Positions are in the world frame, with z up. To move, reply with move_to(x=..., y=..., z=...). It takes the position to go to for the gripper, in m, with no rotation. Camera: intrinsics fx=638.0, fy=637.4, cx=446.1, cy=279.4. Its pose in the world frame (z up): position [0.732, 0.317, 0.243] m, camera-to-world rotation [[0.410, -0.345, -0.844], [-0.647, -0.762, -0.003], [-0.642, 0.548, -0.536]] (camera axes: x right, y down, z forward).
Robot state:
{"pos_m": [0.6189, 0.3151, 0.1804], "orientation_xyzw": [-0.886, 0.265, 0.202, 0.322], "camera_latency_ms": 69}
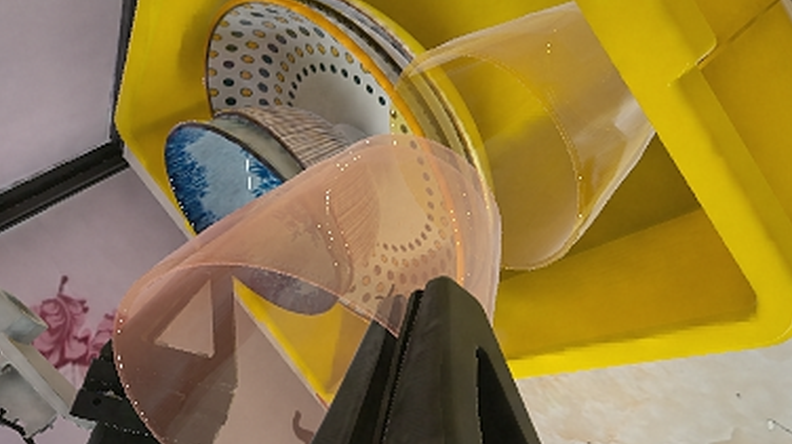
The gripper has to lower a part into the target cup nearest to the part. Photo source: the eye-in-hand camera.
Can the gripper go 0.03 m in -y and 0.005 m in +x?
move_to(x=0.6239, y=0.2851, z=0.1804)
